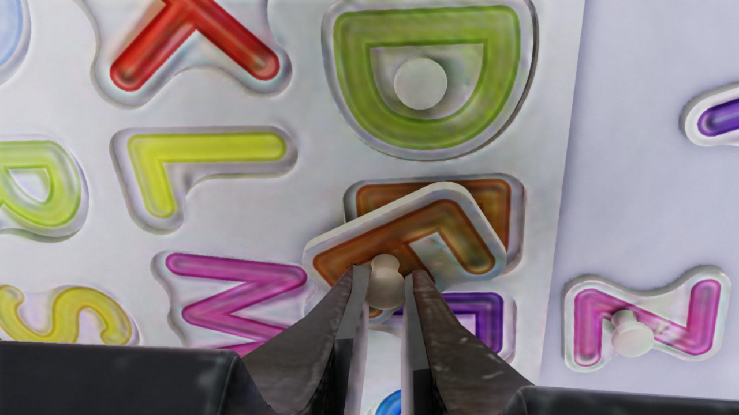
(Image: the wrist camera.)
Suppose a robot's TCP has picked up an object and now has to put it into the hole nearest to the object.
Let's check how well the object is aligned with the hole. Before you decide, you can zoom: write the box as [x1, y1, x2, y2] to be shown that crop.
[160, 15, 560, 415]
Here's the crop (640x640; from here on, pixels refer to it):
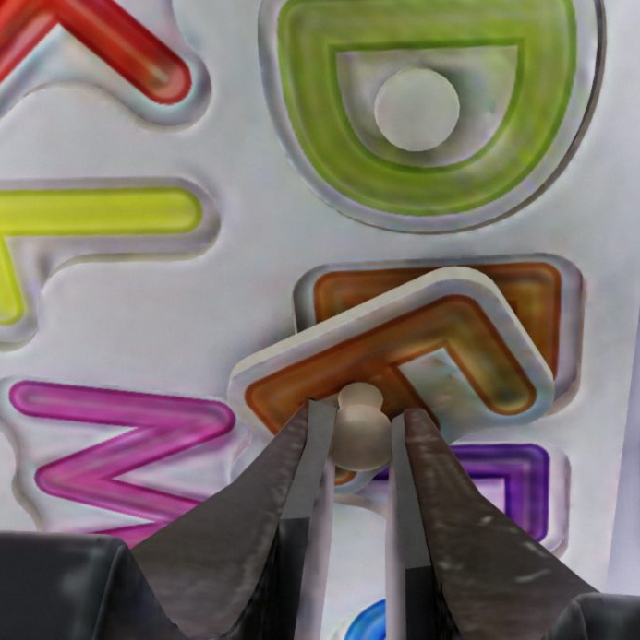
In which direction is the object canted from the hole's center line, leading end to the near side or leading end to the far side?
near side
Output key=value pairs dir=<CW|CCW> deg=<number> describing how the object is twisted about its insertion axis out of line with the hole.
dir=CCW deg=27
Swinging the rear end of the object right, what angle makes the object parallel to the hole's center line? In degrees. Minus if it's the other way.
1
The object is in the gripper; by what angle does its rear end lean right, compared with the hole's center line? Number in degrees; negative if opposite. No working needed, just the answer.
-1
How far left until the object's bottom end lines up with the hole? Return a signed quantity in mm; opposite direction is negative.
-7.7
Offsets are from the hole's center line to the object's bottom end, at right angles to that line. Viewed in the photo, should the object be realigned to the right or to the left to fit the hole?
Right
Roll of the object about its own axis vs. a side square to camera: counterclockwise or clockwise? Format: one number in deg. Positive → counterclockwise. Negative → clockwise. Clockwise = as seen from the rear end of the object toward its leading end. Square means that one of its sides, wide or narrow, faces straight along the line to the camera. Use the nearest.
31
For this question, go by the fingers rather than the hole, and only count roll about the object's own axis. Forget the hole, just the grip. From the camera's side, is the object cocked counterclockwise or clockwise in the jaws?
counterclockwise
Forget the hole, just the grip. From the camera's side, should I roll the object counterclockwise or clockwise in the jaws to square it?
clockwise
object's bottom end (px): (390, 383)
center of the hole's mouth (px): (437, 343)
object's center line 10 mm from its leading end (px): (389, 430)
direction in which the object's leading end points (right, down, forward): [0.05, -0.62, 0.79]
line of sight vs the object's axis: 42 deg
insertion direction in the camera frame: [0.05, -0.53, 0.84]
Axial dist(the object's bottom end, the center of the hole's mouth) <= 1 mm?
no
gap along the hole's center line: 10.8 mm
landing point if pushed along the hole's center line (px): (390, 343)
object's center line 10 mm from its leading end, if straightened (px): (389, 425)
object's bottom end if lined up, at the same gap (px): (440, 384)
